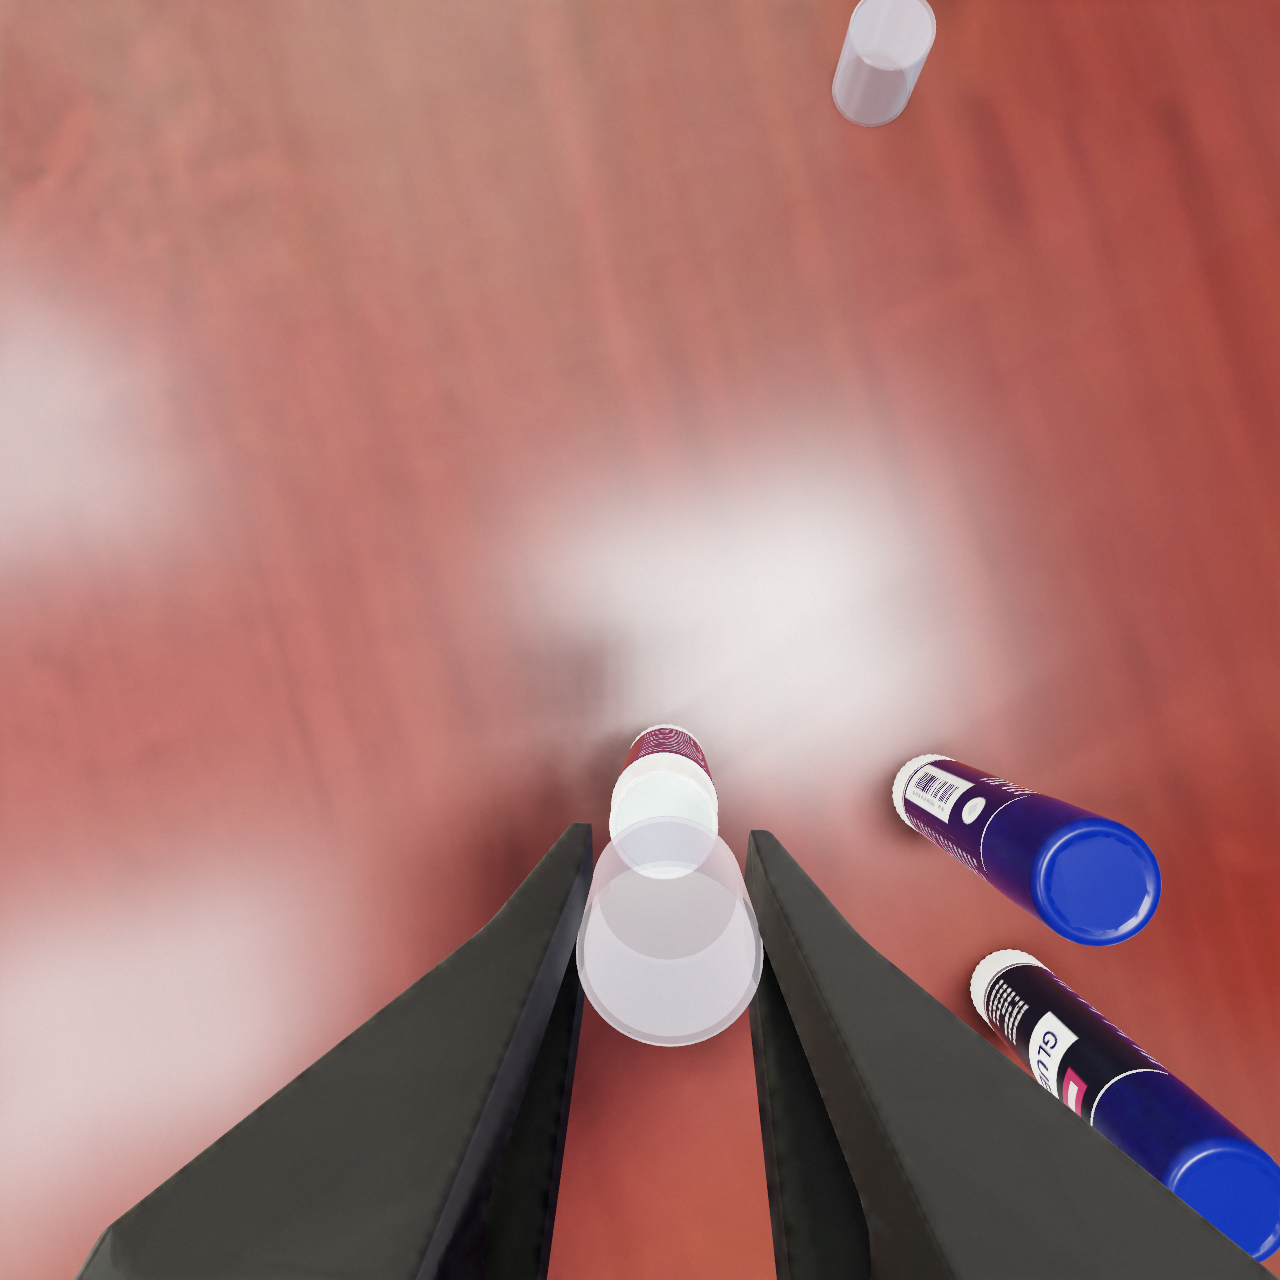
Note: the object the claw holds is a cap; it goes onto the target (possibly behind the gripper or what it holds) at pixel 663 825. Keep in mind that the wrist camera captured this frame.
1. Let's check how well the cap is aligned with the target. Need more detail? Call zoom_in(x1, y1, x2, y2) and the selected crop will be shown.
zoom_in(490, 670, 800, 980)
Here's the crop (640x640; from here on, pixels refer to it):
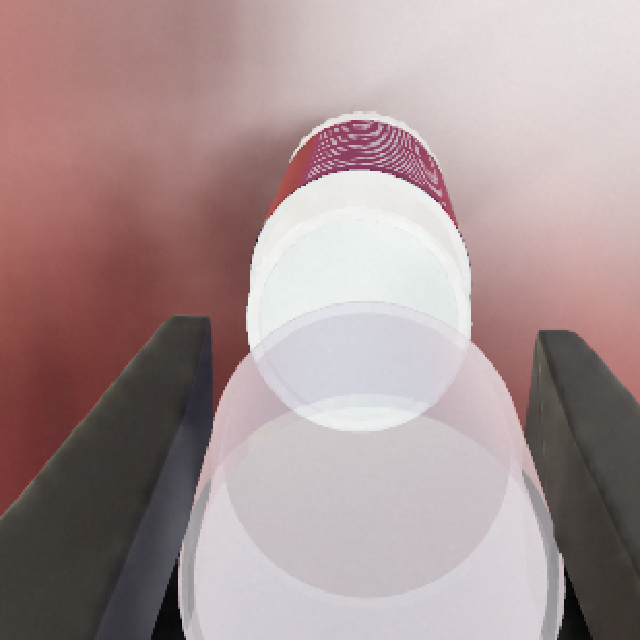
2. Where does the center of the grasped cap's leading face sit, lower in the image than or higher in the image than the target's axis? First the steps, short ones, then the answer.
Leading end at (366, 455), target at (358, 320)
Gap along the axis ≈ 30.0 mm
Pushed straight on, it lands at (367, 360)
Its miss has a component of 39.8 px toward the bottom of the picture
Scale that way ≈ 10.09 px/mm
Offset = 39.8 / 10.09 = 3.9 mm
So: Lower
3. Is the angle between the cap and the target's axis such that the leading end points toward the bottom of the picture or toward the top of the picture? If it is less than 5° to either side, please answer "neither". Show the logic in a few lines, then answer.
Leading end at (366, 455)
20 mm back along its center line: (369, 559)
If it were straight, that would be at (364, 548)
The difference has a component of 11.1 px toward the bottom of the picture
At about 14.9 px/mm, that's 11.1 / 14.9 = 0.7 mm
Its back end leans asin(0.7 / 20) = 2° that way, so its leading end points toward the top of the picture
So: neither
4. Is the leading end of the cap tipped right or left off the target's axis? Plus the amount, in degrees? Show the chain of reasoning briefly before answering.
Leading end at (366, 455)
20 mm back along its center line: (369, 559)
If it were straight, that would be at (364, 548)
The difference has a component of 4.7 px right
At about 14.82 px/mm, that's 4.7 / 14.82 = 0.3 mm
Its back end leans asin(0.3 / 20) = 1° that way, so its leading end points left
So: Left, 1°
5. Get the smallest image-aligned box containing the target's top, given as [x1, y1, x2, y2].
[245, 207, 471, 433]
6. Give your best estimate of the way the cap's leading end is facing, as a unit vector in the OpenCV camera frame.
[0.02, -0.02, 1.00]
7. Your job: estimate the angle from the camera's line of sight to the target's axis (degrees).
13°
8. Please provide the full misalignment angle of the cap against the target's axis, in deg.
2°
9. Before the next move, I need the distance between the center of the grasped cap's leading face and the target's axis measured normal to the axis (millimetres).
4.0 mm
